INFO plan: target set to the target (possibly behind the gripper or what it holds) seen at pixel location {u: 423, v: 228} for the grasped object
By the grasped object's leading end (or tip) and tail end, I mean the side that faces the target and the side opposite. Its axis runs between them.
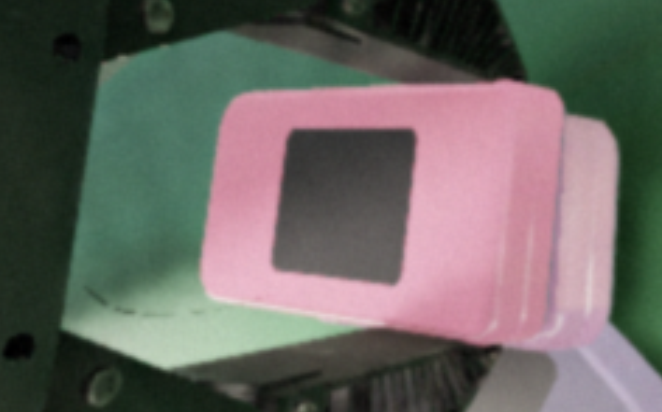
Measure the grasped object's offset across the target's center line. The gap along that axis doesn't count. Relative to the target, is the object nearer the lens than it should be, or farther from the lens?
Nearer
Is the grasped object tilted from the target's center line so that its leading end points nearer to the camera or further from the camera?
further
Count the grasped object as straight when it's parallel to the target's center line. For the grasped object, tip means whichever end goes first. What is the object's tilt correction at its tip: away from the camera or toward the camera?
The tip needs 7° toward the camera.
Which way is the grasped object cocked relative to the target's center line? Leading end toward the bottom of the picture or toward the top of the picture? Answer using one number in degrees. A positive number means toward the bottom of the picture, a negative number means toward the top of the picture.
0
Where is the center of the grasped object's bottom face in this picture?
(399, 205)
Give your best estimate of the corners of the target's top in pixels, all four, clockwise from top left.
(328, 137), (571, 109), (556, 356), (308, 321)
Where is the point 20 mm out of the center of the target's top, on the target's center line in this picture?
(344, 226)
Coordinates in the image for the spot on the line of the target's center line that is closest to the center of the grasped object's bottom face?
(390, 227)
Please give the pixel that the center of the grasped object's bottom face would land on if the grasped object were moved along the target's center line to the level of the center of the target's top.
(431, 207)
